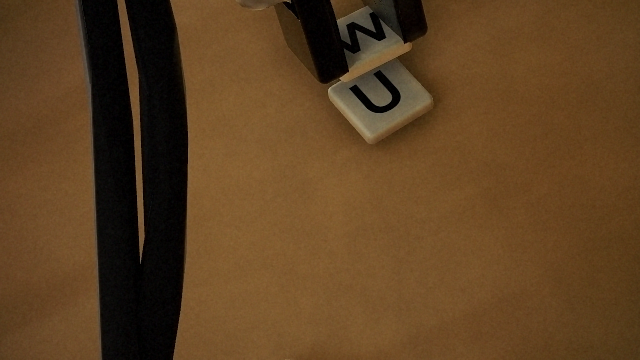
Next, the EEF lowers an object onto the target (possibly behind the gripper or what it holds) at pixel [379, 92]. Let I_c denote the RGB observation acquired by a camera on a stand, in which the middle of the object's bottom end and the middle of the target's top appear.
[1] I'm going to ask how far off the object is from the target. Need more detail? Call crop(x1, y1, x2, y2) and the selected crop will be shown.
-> crop(250, 0, 470, 220)
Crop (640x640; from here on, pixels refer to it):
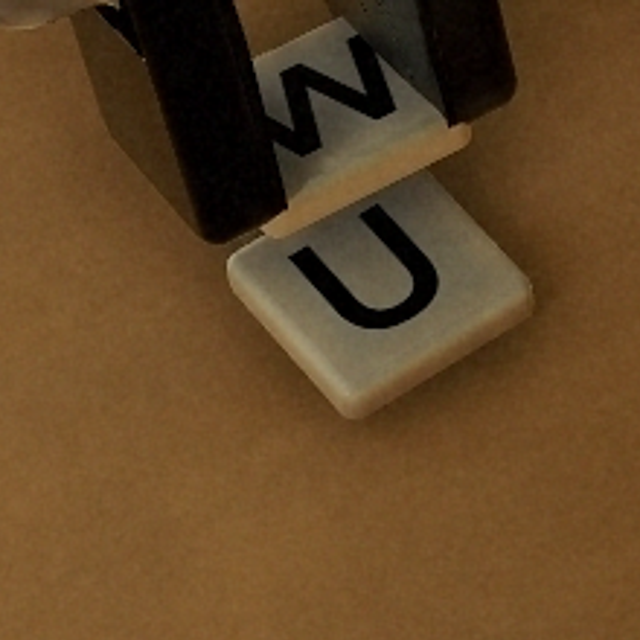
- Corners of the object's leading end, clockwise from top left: [177, 136], [377, 37], [479, 145], [273, 248]
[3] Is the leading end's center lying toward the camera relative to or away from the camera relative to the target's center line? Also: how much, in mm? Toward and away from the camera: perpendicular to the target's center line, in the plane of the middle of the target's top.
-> Away, 8.3 mm
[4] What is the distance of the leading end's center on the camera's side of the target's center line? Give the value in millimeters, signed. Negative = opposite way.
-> -8.3
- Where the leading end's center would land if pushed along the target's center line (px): [335, 196]
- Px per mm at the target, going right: 12.3
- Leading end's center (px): [326, 140]
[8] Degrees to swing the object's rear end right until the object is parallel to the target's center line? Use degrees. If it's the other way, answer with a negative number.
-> 6
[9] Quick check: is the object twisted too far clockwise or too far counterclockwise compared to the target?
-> clockwise
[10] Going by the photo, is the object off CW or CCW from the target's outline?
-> It's off 6° CW.
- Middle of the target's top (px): [377, 269]
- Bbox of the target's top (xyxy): [217, 142, 539, 401]
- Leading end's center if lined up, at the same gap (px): [369, 214]
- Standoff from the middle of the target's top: 7.2 mm
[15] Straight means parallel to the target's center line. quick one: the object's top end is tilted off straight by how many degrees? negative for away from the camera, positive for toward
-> -13°
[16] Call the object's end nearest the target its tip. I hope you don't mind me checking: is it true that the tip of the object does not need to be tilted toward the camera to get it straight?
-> Yes
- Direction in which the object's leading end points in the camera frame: [0.24, 0.72, 0.65]
